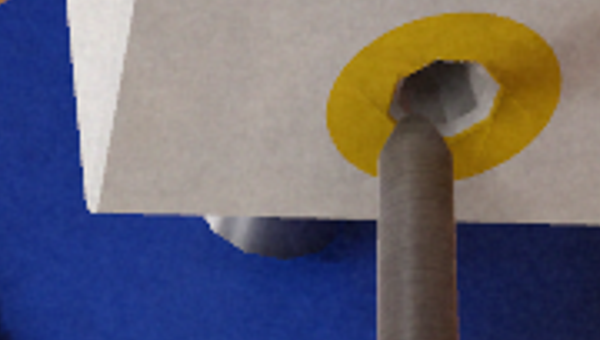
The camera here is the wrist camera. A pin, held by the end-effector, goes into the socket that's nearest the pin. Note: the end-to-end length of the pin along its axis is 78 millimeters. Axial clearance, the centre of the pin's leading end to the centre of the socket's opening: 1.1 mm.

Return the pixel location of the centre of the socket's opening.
(444, 102)
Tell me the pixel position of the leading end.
(415, 124)
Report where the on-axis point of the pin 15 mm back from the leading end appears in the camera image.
(416, 235)
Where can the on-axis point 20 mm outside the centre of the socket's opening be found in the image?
(484, 240)
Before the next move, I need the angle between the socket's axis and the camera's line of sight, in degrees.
46
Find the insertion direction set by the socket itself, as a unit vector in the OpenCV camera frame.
[-0.20, -0.74, 0.64]
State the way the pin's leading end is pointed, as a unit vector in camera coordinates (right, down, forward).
[-0.02, -0.80, 0.60]
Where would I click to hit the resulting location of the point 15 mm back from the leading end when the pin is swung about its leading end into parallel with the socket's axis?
(442, 227)
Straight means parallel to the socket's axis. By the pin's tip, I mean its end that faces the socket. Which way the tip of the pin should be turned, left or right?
It should be turned to the left.
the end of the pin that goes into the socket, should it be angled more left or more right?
left
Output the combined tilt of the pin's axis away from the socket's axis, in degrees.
11
